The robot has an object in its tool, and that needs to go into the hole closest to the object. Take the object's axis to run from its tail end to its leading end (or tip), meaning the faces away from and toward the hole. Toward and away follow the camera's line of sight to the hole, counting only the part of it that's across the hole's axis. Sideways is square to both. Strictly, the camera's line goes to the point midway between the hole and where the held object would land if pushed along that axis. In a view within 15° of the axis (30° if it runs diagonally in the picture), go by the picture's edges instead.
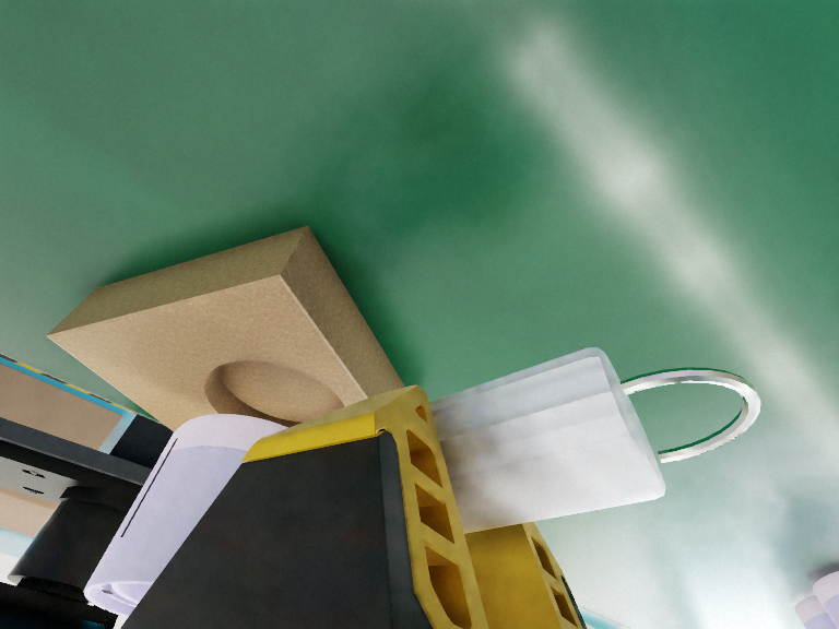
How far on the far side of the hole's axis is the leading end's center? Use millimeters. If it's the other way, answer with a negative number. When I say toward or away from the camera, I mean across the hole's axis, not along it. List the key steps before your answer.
Leading end at (255, 456), hole at (277, 407)
Gap along the axis ≈ 30.8 mm
Pushed straight in, it lands at (280, 395)
Its miss has a component of 12.6 px closer to the camera
Scale that way ≈ 1.12 px/mm
Offset = 12.6 / 1.12 = 11.2 mm
Answer: -11.2
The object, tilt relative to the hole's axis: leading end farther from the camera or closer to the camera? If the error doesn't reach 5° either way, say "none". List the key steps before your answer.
Leading end at (255, 456)
10 mm back along its center line: (246, 479)
If it were straight, that would be at (245, 479)
The difference has a component of 0.3 px closer to the camera
At about 1.02 px/mm, that's 0.3 / 1.02 = 0.3 mm
Its tail end leans asin(0.3 / 10) = 2° that way, so its leading end points farther from the camera
Answer: none
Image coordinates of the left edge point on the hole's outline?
(204, 383)
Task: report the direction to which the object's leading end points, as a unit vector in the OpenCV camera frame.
[0.06, -0.67, 0.74]
